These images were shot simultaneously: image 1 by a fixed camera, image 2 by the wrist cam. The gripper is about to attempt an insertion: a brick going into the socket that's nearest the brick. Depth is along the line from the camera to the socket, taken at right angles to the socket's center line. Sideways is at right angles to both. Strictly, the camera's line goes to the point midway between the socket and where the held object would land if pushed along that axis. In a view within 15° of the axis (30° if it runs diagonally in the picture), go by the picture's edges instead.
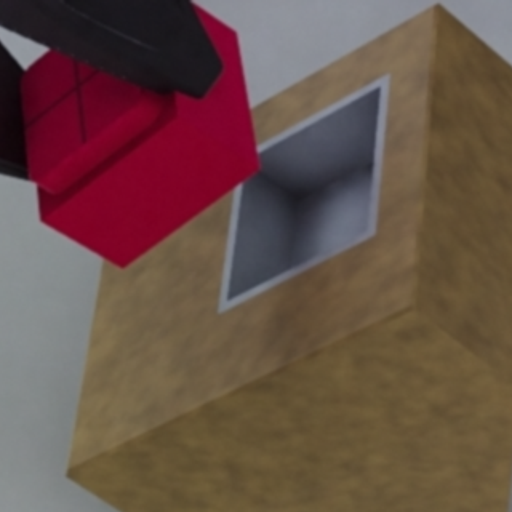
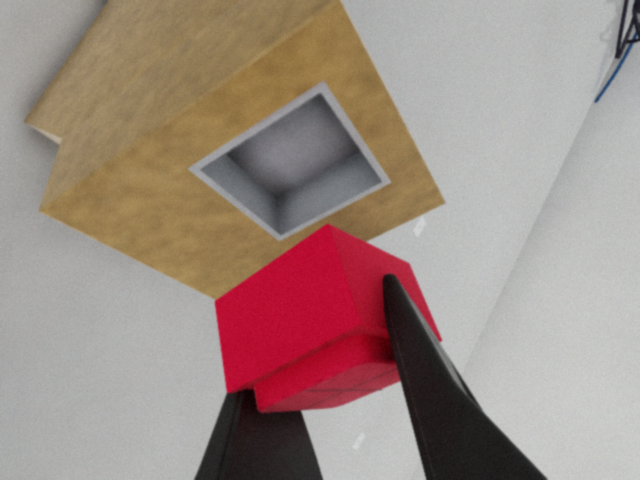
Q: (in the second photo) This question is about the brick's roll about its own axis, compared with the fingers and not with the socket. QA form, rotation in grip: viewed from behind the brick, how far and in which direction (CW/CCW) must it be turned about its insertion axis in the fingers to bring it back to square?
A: 10° CW

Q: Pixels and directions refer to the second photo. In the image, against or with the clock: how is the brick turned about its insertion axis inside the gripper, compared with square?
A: against the clock

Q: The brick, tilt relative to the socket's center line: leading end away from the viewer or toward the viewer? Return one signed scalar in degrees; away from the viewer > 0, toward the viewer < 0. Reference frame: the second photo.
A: -6

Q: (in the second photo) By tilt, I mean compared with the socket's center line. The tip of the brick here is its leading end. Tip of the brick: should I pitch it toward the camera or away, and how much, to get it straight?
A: Away, 6°

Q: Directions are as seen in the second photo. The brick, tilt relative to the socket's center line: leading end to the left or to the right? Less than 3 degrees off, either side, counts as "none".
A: Left

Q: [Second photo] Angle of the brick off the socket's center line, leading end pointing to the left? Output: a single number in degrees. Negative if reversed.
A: 4

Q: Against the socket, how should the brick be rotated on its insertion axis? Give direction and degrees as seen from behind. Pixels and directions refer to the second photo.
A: Clockwise 10°

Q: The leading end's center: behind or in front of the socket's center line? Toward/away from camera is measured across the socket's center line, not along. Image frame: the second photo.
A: Behind
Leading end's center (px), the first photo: (180, 150)
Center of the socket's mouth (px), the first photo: (303, 193)
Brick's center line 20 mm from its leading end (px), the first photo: (95, 96)
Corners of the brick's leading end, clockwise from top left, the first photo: (106, 132), (237, 31), (261, 169), (122, 270)
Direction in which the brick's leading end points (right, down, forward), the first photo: [0.69, 0.40, 0.60]
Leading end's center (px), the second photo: (316, 280)
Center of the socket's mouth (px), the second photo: (297, 176)
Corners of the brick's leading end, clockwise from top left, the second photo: (213, 300), (327, 222), (409, 262), (309, 319)
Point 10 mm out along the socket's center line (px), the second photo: (303, 205)
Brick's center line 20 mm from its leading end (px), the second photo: (342, 369)
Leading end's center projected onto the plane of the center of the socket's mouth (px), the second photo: (299, 196)
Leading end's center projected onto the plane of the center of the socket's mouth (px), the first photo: (286, 229)
